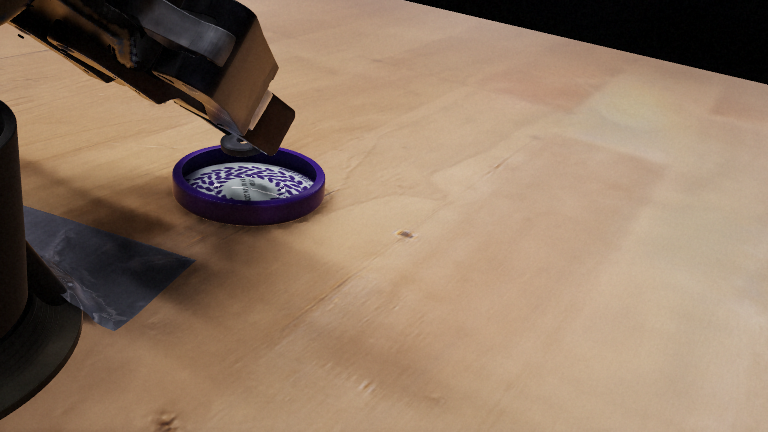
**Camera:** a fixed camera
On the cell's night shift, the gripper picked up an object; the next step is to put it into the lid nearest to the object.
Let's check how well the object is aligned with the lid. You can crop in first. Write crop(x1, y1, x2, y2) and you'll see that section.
crop(50, 10, 350, 310)
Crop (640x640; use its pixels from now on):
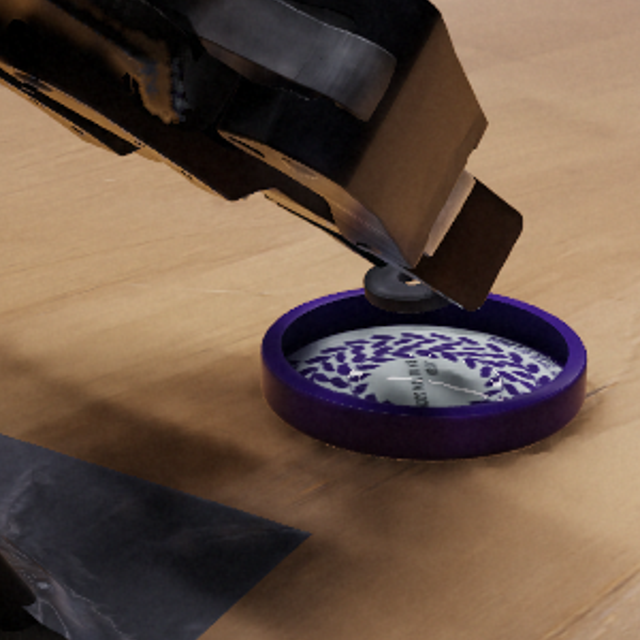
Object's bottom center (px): (416, 288)
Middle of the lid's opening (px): (427, 345)
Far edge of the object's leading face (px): (417, 265)
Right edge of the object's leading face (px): (469, 284)
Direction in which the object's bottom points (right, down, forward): [0.01, 0.83, 0.55]
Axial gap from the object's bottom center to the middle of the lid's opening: 14.0 mm
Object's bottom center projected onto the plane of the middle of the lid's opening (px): (415, 352)
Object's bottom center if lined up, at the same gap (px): (429, 281)
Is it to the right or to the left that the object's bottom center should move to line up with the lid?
Right
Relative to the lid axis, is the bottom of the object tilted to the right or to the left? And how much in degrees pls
8° right
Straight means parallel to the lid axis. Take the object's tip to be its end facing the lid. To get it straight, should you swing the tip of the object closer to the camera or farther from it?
closer
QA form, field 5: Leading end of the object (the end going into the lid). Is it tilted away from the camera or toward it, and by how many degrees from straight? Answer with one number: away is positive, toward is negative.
5°
